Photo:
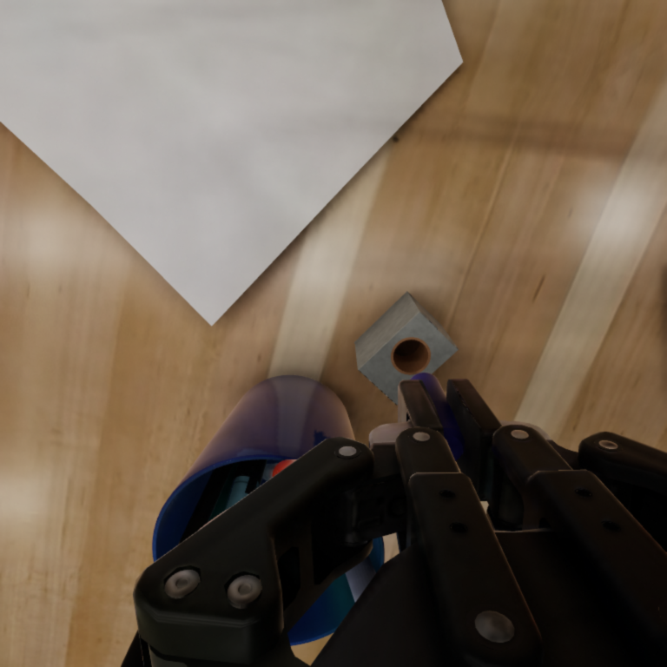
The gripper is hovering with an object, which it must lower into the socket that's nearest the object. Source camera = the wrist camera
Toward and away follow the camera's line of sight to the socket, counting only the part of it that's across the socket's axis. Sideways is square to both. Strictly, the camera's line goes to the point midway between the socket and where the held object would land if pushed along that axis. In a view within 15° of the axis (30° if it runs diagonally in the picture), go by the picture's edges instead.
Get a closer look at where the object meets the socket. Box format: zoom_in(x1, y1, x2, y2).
zoom_in(360, 320, 470, 430)
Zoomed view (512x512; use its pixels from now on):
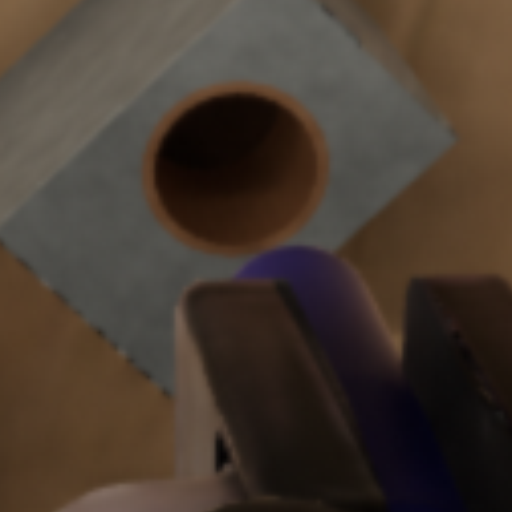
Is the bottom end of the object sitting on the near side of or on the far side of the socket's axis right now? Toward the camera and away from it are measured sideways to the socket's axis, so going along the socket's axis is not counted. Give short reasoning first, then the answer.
Leading end at [293, 314], socket at [235, 170]
Gap along the axis ≈ 28.7 mm
Pushed straight in, it lands at [241, 190]
Its miss has a component of 20.8 px to the far side
Scale that way ≈ 10.18 px/mm
Offset = 20.8 / 10.18 = 2.0 mm
So: far side
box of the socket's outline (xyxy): [154, 93, 316, 244]
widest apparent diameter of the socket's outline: 164 px
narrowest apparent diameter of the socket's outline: 150 px
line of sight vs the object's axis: 24°
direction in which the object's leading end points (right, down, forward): [0.02, -0.28, 0.96]
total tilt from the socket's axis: 1°
